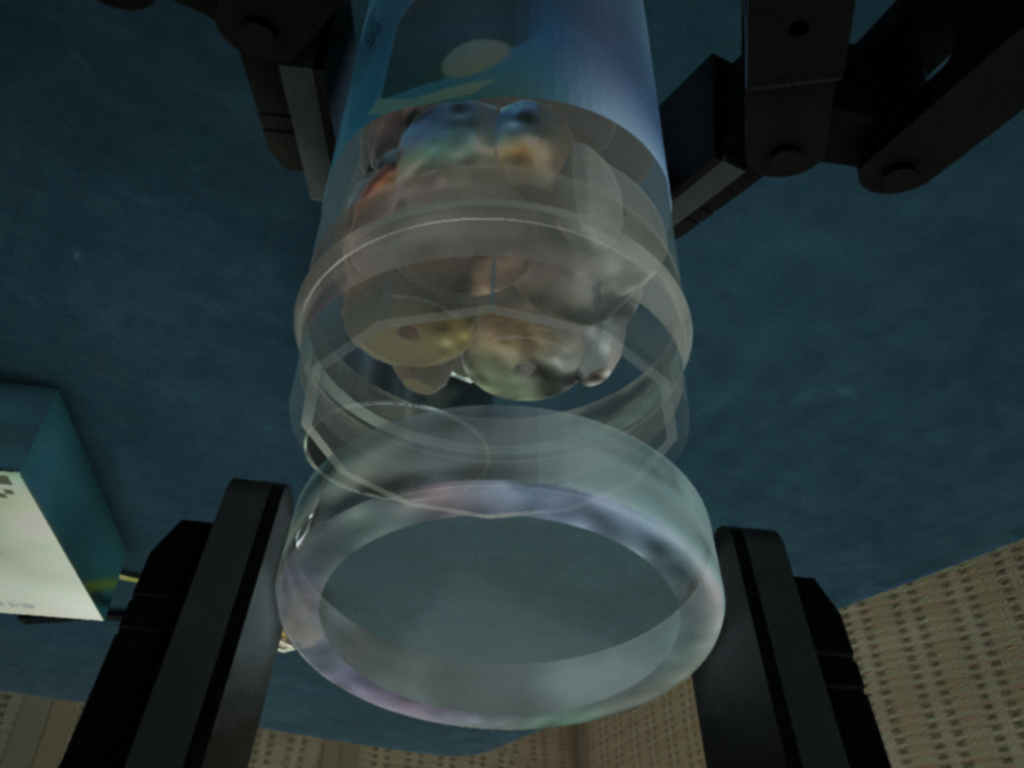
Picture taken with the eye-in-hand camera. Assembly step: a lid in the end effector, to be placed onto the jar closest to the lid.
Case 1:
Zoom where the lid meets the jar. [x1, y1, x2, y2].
[200, 158, 810, 768]
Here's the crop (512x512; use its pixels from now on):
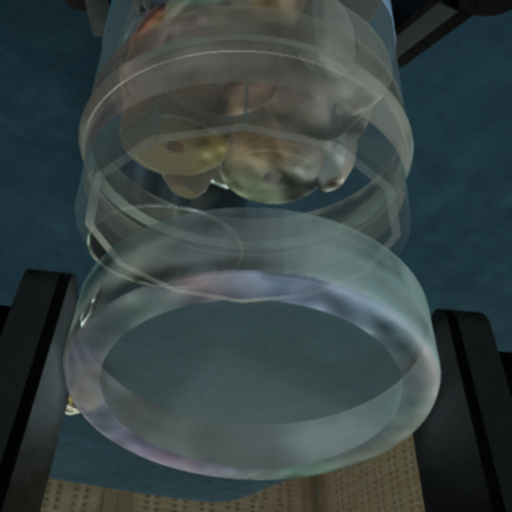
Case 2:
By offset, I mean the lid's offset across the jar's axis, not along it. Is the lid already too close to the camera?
No
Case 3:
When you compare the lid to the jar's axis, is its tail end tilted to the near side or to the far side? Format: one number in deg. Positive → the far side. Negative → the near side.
-12
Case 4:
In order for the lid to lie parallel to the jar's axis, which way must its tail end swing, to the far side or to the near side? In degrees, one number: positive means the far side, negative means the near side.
12
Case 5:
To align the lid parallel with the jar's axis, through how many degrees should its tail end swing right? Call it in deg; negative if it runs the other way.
1
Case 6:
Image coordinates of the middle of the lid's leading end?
(253, 334)
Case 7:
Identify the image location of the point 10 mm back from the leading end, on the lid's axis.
(250, 389)
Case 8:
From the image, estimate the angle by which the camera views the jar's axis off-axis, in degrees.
57°
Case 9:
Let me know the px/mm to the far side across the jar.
3.5
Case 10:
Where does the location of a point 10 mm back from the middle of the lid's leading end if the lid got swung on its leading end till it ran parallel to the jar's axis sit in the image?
(251, 396)
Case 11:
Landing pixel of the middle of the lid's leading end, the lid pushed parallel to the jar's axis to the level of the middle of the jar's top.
(254, 269)
